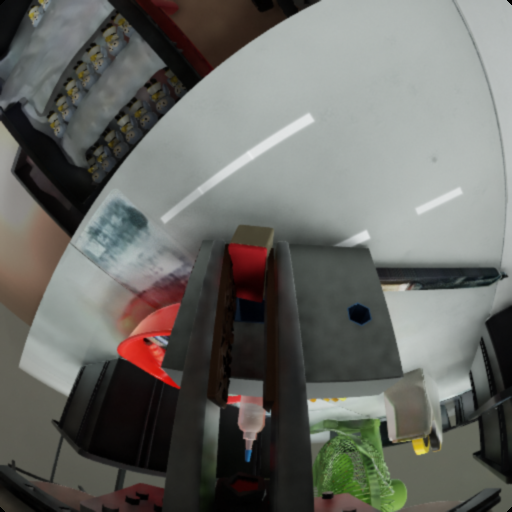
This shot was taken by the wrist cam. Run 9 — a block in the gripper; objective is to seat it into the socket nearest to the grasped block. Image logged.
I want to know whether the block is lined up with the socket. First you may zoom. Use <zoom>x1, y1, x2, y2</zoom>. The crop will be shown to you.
<zoom>160, 180, 330, 350</zoom>
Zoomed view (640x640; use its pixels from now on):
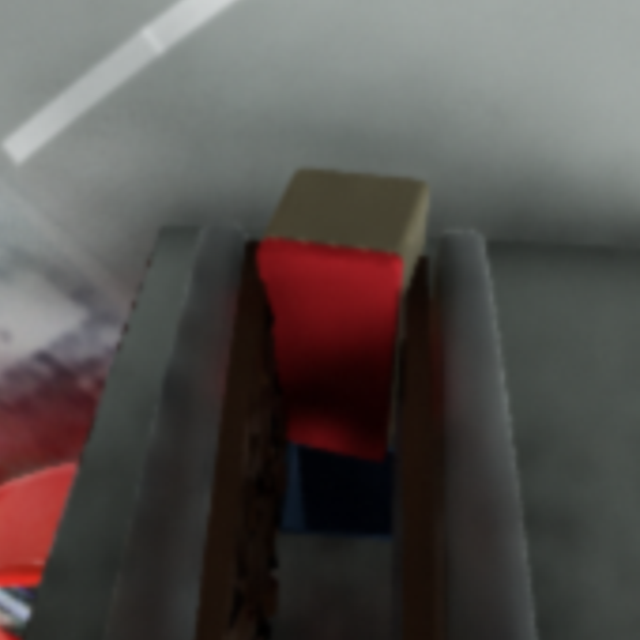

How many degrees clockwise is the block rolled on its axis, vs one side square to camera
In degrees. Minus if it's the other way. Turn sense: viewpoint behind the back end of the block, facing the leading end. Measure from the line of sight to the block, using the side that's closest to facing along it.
+19

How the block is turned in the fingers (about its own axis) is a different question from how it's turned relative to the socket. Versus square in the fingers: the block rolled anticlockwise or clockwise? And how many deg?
clockwise, 15°

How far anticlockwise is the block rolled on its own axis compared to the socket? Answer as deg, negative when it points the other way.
-12

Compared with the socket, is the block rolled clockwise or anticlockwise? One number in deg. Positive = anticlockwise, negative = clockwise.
-12

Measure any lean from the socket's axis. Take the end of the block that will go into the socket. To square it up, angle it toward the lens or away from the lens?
Toward the lens

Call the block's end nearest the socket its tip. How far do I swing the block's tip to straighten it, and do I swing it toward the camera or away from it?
9°, toward the camera

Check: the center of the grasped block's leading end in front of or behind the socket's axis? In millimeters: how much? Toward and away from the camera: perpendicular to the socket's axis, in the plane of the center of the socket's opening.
behind, 3.4 mm

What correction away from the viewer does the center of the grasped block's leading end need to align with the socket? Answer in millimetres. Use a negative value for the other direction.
-3.4

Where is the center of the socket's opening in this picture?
(347, 489)

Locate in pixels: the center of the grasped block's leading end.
(346, 417)

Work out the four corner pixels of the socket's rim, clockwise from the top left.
(294, 445), (410, 453), (404, 536), (281, 527)

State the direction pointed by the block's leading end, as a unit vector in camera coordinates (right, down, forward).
[0.01, 0.61, 0.80]

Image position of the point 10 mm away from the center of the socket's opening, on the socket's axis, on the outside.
(345, 437)

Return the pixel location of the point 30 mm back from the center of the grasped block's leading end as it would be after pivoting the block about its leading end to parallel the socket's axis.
(338, 199)

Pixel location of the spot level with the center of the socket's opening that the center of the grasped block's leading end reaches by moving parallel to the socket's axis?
(348, 466)

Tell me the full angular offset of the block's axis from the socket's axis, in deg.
9°
